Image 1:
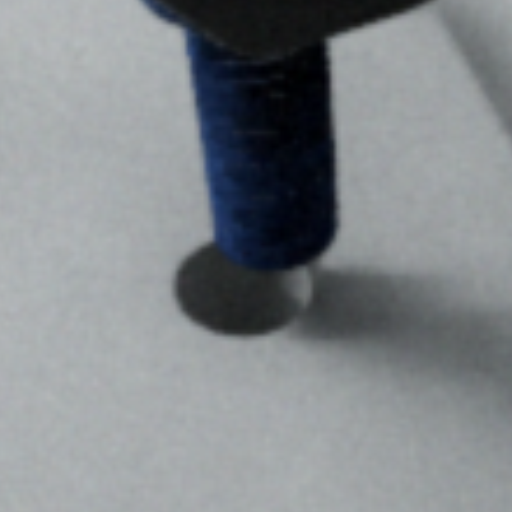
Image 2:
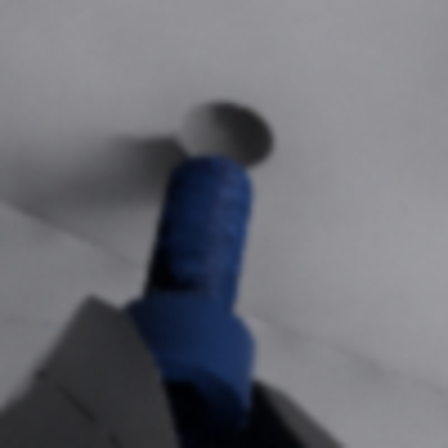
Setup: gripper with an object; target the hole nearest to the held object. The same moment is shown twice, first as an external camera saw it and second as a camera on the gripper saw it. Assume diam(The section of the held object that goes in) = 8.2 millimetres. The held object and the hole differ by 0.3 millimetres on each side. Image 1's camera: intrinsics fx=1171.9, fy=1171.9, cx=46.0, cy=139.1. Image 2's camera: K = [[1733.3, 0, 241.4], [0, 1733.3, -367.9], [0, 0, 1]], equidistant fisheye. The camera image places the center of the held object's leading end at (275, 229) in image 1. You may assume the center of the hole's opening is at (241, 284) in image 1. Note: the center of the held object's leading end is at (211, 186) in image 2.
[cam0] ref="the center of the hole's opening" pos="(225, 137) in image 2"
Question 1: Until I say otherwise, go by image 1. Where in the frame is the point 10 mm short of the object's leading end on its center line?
(264, 113)

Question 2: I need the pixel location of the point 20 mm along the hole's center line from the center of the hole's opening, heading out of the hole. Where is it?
(238, 49)

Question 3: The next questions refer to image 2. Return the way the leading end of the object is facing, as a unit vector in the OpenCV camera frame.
[0.11, -0.41, 0.90]

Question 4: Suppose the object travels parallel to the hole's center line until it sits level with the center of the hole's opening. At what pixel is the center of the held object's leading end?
(219, 154)

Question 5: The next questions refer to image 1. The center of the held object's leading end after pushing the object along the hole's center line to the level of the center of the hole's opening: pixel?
(275, 274)

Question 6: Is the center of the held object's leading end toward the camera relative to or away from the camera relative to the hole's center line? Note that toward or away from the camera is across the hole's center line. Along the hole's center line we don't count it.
Away

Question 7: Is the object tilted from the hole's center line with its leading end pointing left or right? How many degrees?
Right, 4°
